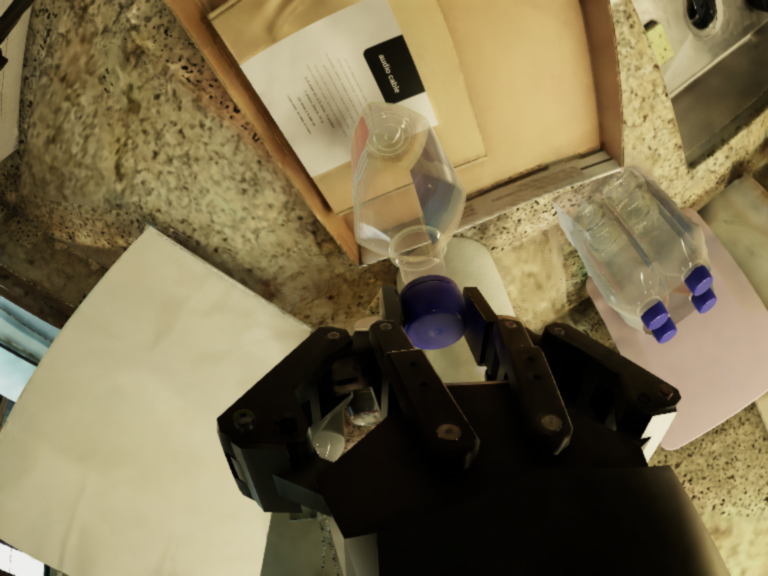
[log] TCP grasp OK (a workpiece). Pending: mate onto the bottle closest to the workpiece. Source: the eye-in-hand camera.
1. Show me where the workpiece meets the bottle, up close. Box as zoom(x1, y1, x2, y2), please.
zoom(350, 220, 480, 350)
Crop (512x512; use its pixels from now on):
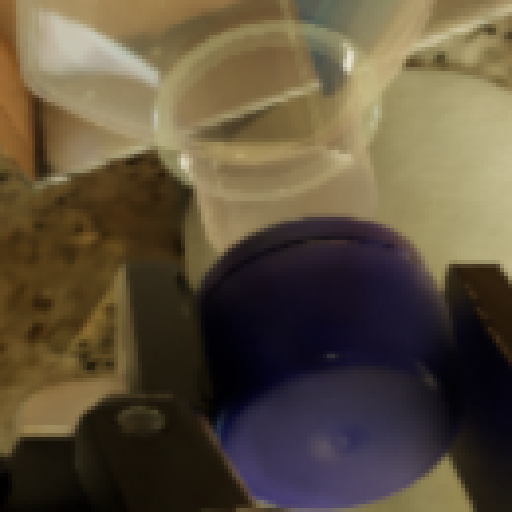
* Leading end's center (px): (313,302)
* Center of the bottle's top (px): (291,212)
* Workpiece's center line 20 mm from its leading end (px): (336,430)
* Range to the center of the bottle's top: 18.3 cm
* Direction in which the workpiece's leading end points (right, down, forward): [-0.05, -0.69, 0.72]
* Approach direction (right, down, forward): [-0.09, -0.73, 0.67]
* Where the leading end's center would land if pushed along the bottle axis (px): (292,212)
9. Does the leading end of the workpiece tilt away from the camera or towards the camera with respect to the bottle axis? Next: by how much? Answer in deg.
Away, 4.0°
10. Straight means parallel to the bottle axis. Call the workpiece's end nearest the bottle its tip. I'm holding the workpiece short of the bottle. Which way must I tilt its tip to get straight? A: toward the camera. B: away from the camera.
A
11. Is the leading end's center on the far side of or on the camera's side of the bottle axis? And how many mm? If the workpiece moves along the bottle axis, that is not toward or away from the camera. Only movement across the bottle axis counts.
0 mm
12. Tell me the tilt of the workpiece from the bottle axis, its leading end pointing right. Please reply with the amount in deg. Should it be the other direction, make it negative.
1.9
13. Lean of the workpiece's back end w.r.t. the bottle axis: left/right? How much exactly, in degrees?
Left, 1.9°
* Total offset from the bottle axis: 0 mm
